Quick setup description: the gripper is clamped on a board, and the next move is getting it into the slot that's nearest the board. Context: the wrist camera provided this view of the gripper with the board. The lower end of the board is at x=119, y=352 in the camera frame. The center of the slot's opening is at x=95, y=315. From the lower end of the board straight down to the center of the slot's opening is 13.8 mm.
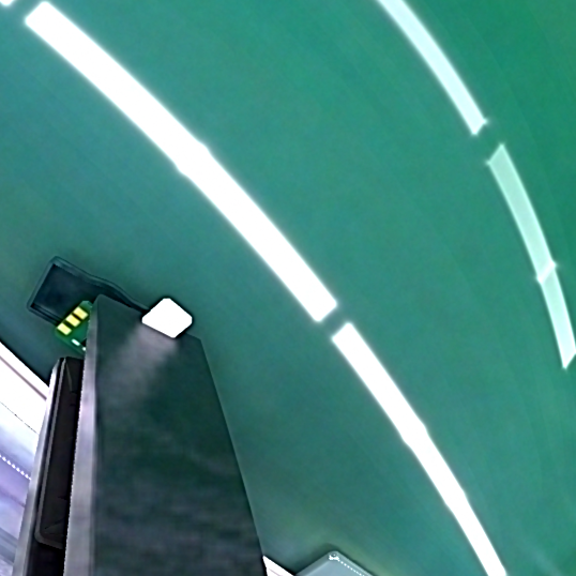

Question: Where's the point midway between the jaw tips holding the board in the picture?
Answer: x=125, y=358

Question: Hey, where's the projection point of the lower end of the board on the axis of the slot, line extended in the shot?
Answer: x=89, y=336

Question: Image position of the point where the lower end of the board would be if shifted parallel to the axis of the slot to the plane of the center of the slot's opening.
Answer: x=122, y=330

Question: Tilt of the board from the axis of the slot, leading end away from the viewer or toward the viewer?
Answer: toward

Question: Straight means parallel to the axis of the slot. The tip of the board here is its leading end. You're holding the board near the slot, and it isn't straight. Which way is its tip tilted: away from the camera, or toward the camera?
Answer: toward

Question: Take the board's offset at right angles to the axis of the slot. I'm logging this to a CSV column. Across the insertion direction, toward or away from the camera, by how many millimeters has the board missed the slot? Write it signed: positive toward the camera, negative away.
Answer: -2

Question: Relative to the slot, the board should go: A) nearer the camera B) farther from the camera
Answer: A
